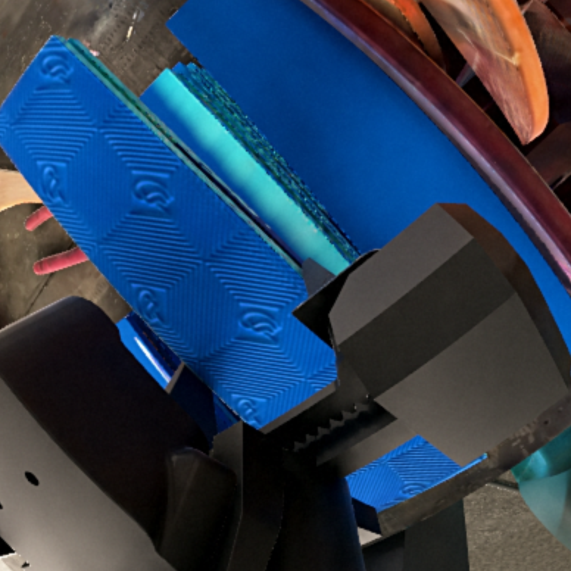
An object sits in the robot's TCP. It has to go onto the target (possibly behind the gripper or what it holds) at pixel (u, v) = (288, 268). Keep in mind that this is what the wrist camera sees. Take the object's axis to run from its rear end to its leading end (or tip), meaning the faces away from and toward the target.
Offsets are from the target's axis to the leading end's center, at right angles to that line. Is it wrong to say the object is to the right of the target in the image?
Yes
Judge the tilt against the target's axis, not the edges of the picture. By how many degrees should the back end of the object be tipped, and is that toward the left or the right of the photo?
10.2°, toward the left.
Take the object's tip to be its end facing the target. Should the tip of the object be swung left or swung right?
It should be swung right.
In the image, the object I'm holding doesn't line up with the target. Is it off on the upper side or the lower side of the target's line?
lower
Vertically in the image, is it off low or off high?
Low
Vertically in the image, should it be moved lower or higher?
Higher
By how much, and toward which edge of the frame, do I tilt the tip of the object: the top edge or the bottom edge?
8.8° toward the bottom edge
